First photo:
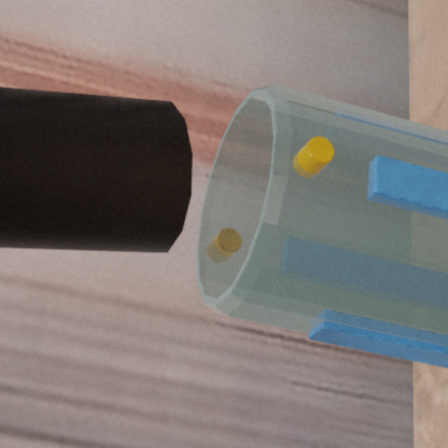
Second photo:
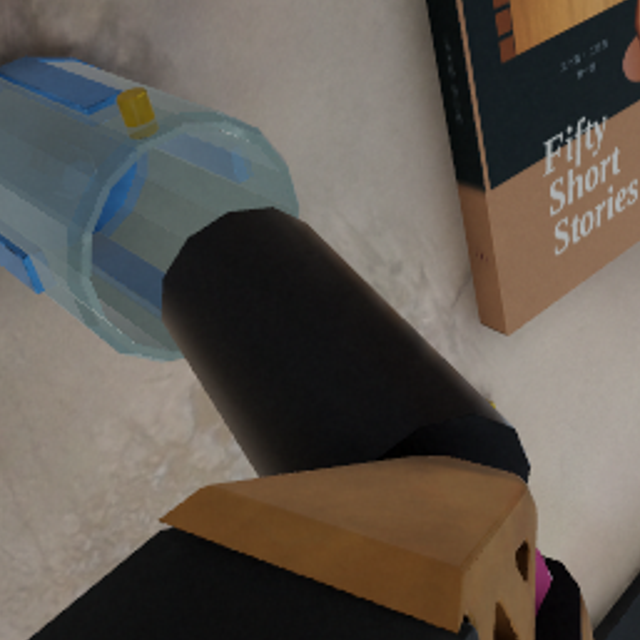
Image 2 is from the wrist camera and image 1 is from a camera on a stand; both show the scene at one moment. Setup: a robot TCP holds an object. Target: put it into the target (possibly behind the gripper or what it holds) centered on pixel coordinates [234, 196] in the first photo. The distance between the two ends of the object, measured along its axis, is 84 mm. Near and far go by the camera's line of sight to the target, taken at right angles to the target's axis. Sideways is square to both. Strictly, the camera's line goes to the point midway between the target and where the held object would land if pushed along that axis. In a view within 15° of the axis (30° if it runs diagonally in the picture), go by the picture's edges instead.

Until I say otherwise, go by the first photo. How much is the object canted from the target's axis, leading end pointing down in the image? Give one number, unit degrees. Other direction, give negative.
-10
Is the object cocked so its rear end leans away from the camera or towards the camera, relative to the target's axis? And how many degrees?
Towards, 9 degrees
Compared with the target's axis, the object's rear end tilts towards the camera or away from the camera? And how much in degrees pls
Towards, 9 degrees
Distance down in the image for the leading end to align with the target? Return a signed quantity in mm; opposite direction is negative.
0.3
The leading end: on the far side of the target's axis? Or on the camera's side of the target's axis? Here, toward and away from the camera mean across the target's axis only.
Camera's side
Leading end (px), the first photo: (163, 177)
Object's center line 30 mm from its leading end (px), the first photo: (25, 169)
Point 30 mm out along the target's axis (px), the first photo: (101, 164)
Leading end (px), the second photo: (244, 286)
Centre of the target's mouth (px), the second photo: (198, 242)
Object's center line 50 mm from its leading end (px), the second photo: (369, 441)
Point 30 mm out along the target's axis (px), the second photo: (283, 289)
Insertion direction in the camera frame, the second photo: [-0.64, -0.22, 0.73]
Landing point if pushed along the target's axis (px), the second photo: (198, 259)
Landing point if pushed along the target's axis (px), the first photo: (239, 196)
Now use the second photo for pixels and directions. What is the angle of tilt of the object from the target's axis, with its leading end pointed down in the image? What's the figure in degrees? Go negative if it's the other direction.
-12
